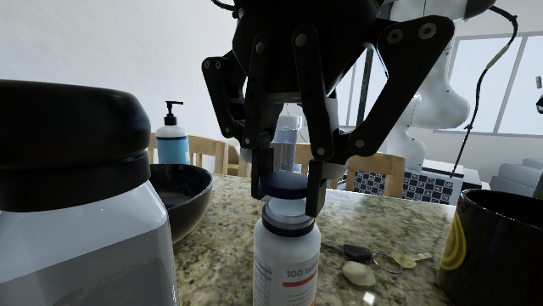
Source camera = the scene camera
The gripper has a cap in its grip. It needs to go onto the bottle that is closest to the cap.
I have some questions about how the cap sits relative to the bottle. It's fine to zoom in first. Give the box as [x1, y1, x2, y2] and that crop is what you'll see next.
[220, 150, 320, 250]
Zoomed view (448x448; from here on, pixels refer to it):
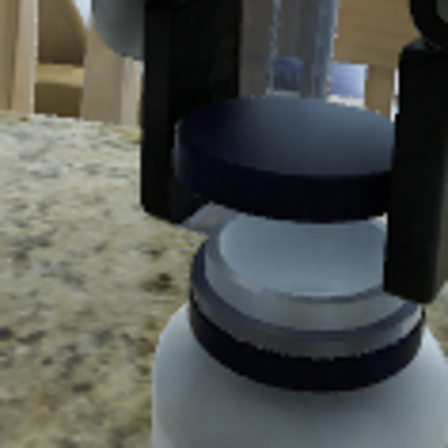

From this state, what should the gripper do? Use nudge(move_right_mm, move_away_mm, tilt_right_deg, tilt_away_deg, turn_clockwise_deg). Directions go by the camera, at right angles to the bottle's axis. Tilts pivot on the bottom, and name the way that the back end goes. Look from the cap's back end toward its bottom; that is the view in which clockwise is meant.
nudge(2.8, -0.1, -1, -2, 0)

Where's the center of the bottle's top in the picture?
(308, 245)

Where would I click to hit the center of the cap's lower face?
(295, 169)

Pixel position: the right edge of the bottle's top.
(412, 254)

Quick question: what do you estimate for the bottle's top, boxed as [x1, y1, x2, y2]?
[206, 199, 412, 305]

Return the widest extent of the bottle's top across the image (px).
207 px

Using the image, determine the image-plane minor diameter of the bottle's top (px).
104 px

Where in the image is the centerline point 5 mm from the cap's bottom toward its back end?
(297, 139)

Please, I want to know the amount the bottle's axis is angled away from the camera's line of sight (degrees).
61°

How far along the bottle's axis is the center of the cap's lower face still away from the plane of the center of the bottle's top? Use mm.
13.0 mm

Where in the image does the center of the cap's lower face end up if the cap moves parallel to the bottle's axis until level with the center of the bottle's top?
(291, 243)
